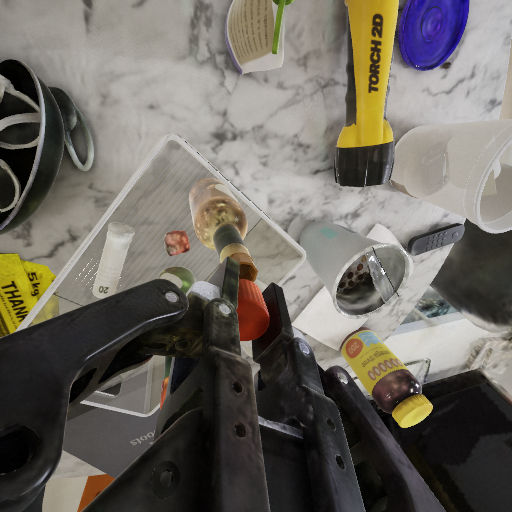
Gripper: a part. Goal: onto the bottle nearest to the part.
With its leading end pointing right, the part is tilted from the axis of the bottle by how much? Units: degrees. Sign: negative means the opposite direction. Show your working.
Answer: Leading end at [240, 298]
20 mm back along its center line: [243, 323]
If it were straight, that would be at [250, 324]
The difference has a component of 5.7 px left
At about 2.25 px/mm, that's 5.7 / 2.25 = 2.5 mm
Its tail end leans asin(2.5 / 20) = 7° that way, so its leading end points right
So: 7

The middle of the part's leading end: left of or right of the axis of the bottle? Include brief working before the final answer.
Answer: Leading end at [240, 298], bottle at [243, 274]
Gap along the axis ≈ 24.9 mm
Pushed straight on, it lands at [231, 273]
Its miss has a component of 10.2 px left
Scale that way ≈ 1.65 px/mm
Offset = 10.2 / 1.65 = 6.2 mm
So: Left

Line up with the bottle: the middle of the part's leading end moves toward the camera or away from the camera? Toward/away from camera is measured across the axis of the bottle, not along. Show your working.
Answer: Leading end at [240, 298], bottle at [243, 274]
Gap along the axis ≈ 24.9 mm
Pushed straight on, it lands at [231, 273]
Its miss has a component of 5.8 px toward the camera
Scale that way ≈ 1.37 px/mm
Offset = 5.8 / 1.37 = 4.2 mm
So: Away

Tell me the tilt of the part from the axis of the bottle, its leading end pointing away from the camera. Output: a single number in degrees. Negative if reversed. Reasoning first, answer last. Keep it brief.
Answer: Leading end at [240, 298]
20 mm back along its center line: [243, 323]
If it were straight, that would be at [250, 324]
The difference has a component of 3.2 px toward the camera
At about 1.62 px/mm, that's 3.2 / 1.62 = 2.0 mm
Its tail end leans asin(2.0 / 20) = 6° that way, so its leading end points away from the camera
So: 6
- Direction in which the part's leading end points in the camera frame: [-0.12, -0.42, 0.90]
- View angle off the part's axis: 35°
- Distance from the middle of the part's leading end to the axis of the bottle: 7.5 mm
